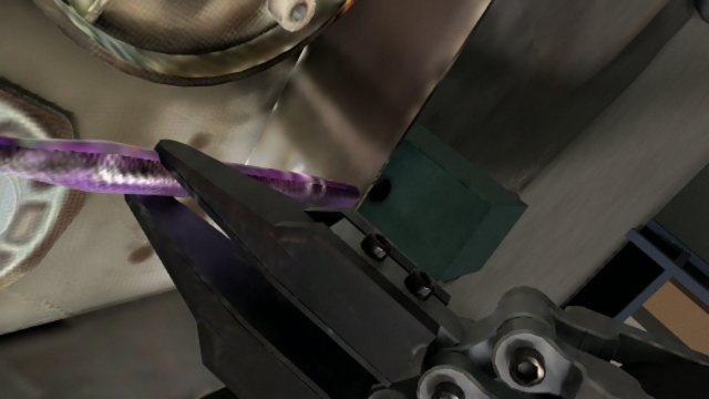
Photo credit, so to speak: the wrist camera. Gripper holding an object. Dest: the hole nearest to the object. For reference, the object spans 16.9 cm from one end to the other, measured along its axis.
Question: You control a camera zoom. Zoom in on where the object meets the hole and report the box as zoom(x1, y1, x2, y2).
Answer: zoom(260, 130, 460, 330)
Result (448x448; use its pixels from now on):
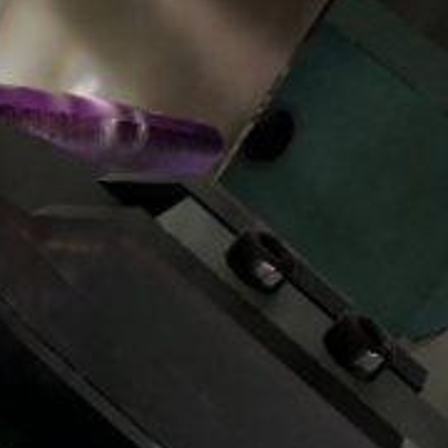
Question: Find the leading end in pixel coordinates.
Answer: [215, 152]
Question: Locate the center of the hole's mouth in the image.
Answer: [268, 136]
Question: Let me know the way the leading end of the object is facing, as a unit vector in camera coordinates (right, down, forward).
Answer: [0.46, 0.05, 0.89]
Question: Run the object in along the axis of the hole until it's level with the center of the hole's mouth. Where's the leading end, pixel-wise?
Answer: [281, 153]
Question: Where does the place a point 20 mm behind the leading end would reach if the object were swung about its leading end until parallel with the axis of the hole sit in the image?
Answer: [132, 151]
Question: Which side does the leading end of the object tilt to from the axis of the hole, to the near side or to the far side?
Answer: far side
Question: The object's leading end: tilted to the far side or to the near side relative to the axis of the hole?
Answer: far side
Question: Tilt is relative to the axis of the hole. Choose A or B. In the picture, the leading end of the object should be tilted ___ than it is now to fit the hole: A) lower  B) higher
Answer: B
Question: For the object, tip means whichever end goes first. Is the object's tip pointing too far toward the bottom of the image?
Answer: Yes
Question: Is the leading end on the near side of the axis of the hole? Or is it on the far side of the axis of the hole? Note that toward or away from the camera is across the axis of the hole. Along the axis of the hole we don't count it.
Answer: near side
